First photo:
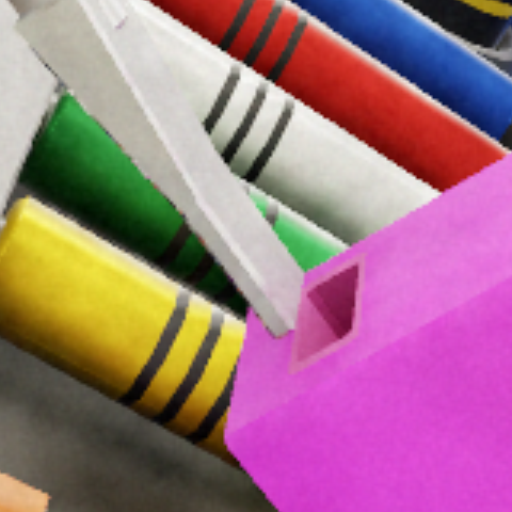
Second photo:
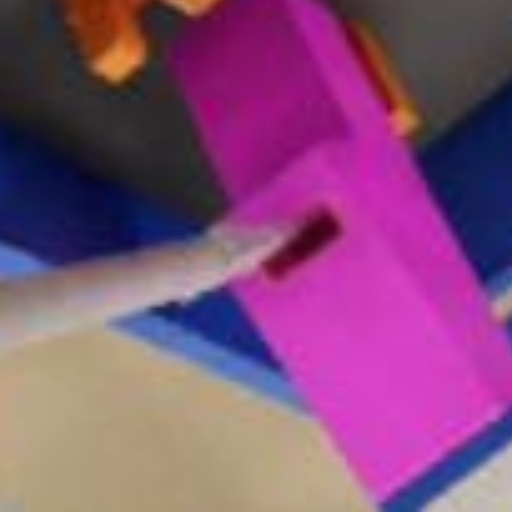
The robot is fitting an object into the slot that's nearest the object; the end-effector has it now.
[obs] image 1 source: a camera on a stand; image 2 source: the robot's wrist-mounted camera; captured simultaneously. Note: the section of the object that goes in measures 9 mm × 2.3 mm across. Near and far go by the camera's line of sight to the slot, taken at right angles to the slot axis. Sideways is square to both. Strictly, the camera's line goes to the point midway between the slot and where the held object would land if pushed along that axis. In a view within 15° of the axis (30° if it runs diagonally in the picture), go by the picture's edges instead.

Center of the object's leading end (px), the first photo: (291, 309)
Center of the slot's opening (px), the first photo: (328, 311)
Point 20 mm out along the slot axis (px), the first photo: (157, 75)
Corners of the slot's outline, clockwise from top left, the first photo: (306, 291), (359, 260), (352, 332), (295, 364)
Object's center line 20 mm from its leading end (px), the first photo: (114, 66)
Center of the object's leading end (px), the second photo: (270, 245)
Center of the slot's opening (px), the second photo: (297, 241)
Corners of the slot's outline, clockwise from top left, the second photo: (252, 251), (321, 198), (343, 230), (274, 283)
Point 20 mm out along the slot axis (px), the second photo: (243, 256)
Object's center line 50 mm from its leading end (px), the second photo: (114, 285)
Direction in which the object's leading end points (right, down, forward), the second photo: [0.36, 0.14, 0.92]
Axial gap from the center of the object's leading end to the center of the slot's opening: 2.4 mm
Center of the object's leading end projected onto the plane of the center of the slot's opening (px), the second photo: (276, 243)
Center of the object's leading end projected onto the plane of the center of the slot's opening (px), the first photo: (311, 335)

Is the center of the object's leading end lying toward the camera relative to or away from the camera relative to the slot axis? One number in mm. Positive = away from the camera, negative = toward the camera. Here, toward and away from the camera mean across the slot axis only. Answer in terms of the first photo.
-1.9

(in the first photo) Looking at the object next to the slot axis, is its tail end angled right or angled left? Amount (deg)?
0°

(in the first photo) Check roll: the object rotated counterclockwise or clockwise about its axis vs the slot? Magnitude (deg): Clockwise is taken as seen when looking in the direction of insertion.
0°
